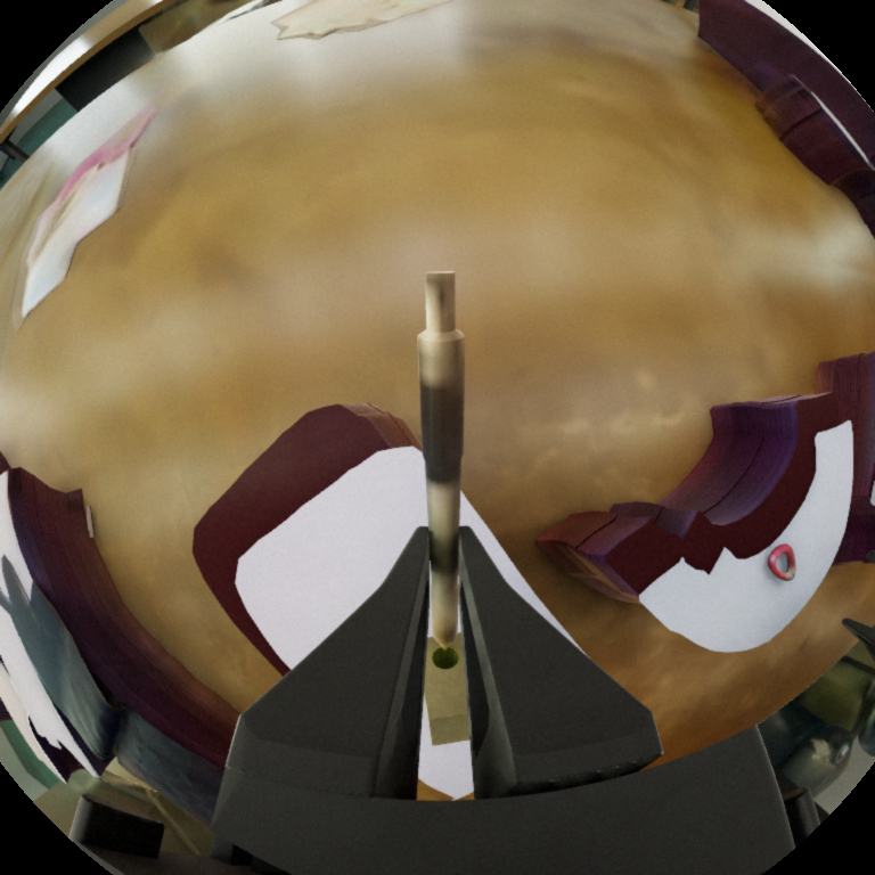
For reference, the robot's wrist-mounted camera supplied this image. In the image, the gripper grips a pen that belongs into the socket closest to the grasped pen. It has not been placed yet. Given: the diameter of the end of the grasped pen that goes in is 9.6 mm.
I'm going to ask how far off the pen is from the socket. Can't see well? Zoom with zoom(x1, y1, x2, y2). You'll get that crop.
zoom(380, 580, 500, 700)
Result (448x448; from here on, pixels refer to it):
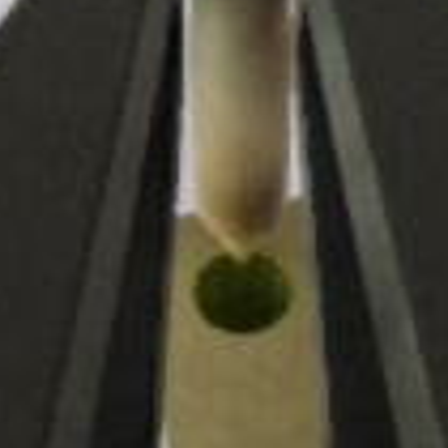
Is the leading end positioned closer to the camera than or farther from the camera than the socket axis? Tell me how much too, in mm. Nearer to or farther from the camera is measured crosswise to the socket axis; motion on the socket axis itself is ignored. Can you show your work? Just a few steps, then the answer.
Leading end at [241, 259], socket at [243, 291]
Gap along the axis ≈ 0.7 mm
Pushed straight in, it lands at [241, 262]
Its miss has a component of 29.3 px farther from the camera
Scale that way ≈ 7.56 px/mm
Offset = 29.3 / 7.56 = 3.9 mm
So: Farther, 3.9 mm
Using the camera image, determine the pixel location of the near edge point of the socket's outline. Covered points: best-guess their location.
[243, 334]
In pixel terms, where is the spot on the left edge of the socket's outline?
[192, 292]
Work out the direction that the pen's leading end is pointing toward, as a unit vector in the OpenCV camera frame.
[0.02, 0.87, 0.49]
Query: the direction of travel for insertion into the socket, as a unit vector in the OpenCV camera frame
[0.02, 0.88, 0.48]
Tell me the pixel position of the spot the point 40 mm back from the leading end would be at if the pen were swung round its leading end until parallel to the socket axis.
[239, 47]
